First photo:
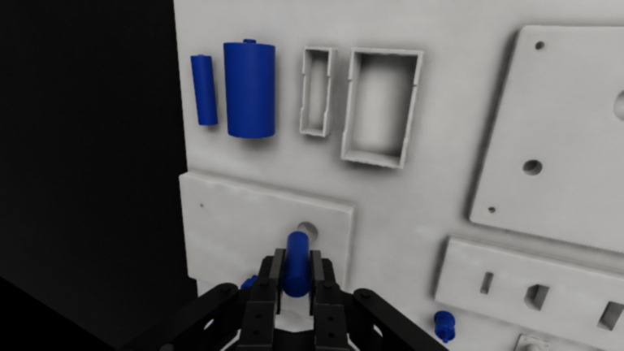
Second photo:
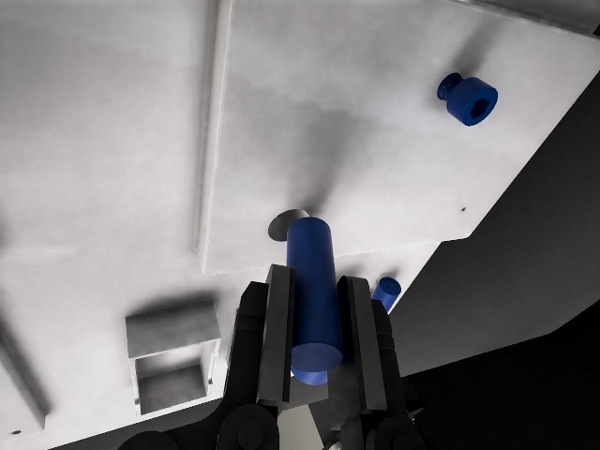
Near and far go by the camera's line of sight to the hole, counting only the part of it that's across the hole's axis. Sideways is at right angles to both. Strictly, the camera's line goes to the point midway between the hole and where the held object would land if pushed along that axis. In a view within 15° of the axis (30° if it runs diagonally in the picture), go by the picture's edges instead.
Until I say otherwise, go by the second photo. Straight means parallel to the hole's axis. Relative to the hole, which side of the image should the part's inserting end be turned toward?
Left
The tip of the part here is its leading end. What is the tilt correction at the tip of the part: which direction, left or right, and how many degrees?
Left, 18.0°
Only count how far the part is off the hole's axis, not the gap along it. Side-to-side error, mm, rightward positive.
5.3 mm
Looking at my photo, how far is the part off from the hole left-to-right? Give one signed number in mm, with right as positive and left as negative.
+5.3 mm
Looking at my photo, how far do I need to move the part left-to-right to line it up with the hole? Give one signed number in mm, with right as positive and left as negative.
-5.3 mm
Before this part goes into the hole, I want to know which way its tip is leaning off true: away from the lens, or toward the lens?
Away from the lens
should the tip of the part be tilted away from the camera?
no
